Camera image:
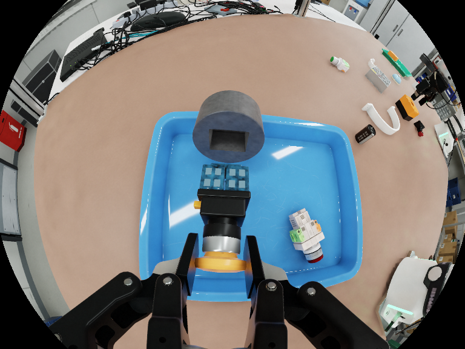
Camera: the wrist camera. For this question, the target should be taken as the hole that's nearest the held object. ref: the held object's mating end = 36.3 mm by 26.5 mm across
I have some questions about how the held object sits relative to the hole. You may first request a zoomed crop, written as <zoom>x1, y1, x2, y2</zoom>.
<zoom>100, 70, 330, 300</zoom>
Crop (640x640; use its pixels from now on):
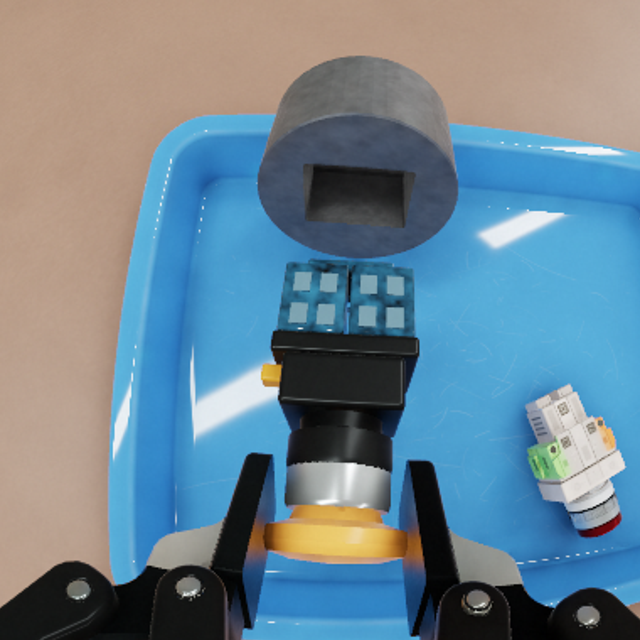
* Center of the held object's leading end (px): (350, 276)
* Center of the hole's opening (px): (357, 197)
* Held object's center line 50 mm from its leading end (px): (340, 442)
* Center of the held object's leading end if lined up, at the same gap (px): (350, 295)
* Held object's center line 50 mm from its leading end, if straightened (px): (340, 442)
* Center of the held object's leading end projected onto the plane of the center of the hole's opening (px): (357, 176)

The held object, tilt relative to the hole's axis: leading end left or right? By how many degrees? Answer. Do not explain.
0°

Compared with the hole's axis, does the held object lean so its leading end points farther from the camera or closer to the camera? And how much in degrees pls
Closer, 1°

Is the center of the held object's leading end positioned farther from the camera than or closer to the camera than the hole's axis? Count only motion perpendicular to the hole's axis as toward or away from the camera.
Closer

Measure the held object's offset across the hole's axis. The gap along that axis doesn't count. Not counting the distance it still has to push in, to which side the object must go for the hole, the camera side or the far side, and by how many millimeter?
To the far side, 10.4 mm.

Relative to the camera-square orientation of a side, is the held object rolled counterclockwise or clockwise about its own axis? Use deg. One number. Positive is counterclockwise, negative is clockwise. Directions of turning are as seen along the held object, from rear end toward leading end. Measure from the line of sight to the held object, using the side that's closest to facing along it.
2

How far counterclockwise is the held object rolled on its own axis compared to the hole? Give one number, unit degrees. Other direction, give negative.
2

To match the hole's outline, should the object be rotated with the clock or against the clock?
with
